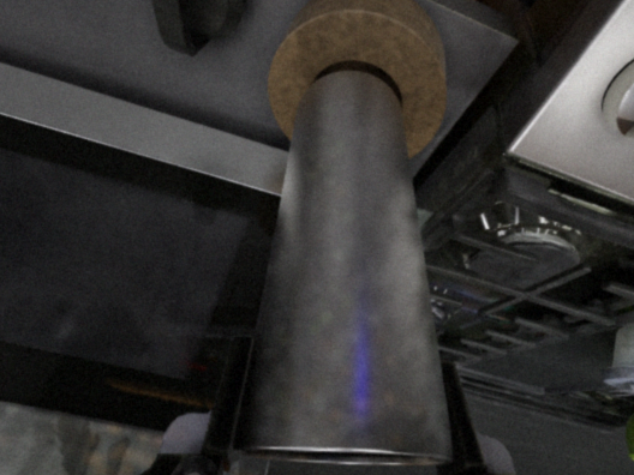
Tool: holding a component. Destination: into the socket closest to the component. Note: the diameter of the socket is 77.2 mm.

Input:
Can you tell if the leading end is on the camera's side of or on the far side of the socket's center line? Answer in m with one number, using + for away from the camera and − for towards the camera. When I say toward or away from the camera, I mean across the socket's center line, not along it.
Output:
-0.0101

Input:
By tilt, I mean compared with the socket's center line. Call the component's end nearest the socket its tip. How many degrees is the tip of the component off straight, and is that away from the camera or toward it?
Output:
4°, away from the camera

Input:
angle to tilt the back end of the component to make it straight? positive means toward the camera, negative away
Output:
-4°

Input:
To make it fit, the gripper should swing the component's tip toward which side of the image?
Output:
Right

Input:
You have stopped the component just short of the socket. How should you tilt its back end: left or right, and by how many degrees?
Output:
Left, 7°
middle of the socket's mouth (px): [354, 108]
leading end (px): [348, 121]
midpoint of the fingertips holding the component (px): [343, 339]
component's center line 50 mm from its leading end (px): [347, 168]
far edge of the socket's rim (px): [345, 145]
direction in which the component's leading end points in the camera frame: [0.04, -0.79, 0.61]
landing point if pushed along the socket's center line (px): [354, 97]
